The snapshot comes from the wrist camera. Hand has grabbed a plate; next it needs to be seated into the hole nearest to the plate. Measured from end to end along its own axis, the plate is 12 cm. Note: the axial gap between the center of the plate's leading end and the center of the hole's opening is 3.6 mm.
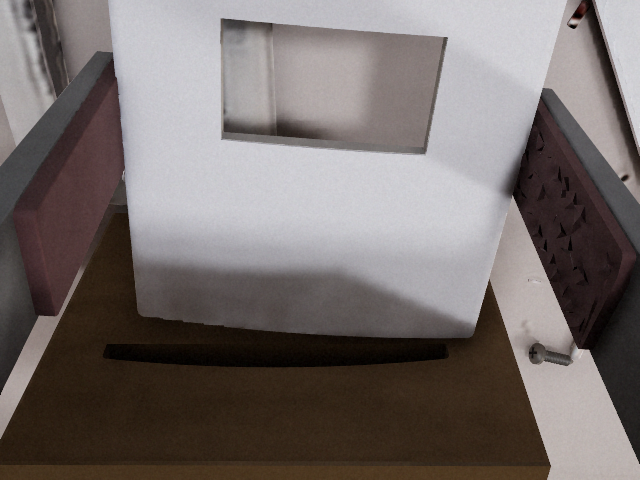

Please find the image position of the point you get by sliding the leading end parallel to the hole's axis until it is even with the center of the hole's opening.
(307, 337)
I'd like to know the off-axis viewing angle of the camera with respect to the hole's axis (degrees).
45.8°
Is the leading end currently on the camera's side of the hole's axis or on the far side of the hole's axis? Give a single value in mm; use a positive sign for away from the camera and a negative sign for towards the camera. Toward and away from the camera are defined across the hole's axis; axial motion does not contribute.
5
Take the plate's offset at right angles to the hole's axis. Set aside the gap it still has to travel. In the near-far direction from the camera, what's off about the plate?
It's too far from the camera.
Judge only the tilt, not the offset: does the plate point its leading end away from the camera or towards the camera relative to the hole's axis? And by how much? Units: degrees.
Towards, 0.2°
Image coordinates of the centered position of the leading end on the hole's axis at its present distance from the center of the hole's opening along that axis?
(274, 344)
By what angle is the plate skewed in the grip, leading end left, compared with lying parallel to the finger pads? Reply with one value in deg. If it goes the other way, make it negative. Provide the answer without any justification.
-0.3
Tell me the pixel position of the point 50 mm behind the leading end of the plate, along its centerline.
(324, 134)
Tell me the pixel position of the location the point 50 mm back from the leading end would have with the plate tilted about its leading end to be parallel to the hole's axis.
(302, 134)
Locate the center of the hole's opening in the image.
(275, 355)
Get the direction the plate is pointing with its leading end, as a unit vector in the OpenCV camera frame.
[-0.08, 0.83, 0.56]
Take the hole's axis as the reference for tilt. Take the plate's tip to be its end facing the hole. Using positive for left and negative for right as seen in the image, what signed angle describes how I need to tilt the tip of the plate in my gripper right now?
-5.1°
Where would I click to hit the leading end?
(306, 326)
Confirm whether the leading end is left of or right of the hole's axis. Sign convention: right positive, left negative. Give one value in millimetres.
8
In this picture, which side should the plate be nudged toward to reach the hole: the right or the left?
It should be nudged toward the left.
